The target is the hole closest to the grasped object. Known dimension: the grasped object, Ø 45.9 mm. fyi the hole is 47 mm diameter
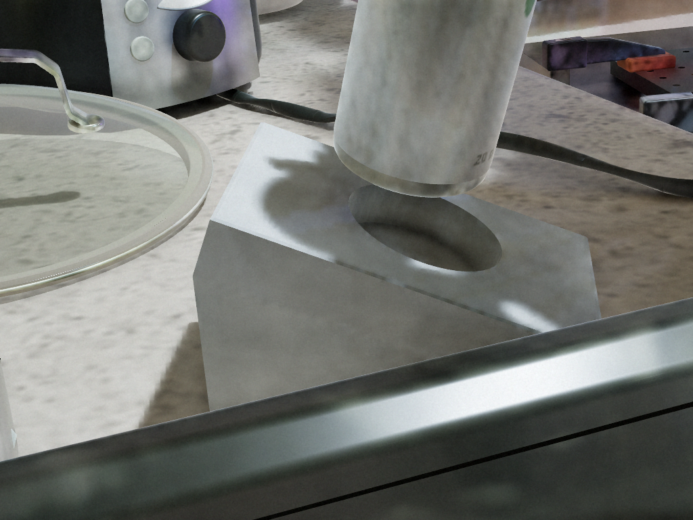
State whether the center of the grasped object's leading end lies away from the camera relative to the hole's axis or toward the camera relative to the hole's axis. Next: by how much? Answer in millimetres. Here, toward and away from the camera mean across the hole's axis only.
away, 6.1 mm

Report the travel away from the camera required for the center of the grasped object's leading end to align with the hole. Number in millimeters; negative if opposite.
-6.1

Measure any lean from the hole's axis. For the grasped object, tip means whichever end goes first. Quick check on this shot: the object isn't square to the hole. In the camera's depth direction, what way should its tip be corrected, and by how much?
Toward the camera, 5°

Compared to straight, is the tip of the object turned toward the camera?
No

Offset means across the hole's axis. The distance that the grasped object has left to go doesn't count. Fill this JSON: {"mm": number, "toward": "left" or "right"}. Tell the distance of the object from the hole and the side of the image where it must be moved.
{"mm": 11.4, "toward": "right"}

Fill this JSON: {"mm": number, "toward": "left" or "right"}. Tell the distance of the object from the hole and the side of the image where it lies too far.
{"mm": 11.4, "toward": "left"}

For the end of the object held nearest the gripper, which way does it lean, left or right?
left

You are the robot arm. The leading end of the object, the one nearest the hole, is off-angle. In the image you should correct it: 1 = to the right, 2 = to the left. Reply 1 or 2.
2
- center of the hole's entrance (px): [425, 225]
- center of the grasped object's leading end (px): [408, 162]
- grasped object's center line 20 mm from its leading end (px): [423, 99]
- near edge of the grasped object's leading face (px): [395, 195]
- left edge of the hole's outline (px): [350, 195]
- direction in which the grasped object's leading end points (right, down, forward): [-0.18, 0.83, 0.53]
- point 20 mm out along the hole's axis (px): [450, 165]
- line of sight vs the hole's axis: 66°
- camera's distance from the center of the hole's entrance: 33.3 cm
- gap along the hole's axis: 13.8 mm
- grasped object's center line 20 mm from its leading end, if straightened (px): [432, 100]
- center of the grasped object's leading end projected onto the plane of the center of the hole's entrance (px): [392, 203]
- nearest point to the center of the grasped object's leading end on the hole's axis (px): [442, 184]
